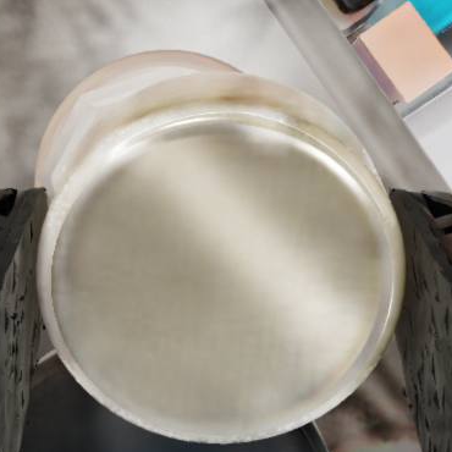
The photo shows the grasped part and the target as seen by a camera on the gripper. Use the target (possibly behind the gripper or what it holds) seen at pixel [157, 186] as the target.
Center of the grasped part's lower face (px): [218, 228]
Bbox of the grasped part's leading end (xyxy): [51, 67, 383, 376]
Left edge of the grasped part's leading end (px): [51, 231]
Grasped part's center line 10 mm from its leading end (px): [220, 270]
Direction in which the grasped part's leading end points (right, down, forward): [-0.01, -0.25, 0.97]
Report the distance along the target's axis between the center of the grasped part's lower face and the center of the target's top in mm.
Unclear when looking along the axis: roughly 14 to 28 mm. A side view would settle it.
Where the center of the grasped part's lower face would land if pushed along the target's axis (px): [223, 217]
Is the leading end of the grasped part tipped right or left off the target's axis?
Left
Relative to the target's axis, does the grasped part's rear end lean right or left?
Right
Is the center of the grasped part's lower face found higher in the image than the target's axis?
No
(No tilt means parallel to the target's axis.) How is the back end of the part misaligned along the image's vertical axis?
Tilted down
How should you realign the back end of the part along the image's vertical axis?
Tilt it up
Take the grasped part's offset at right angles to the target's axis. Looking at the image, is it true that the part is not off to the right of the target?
No
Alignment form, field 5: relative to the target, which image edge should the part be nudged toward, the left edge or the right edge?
Left edge
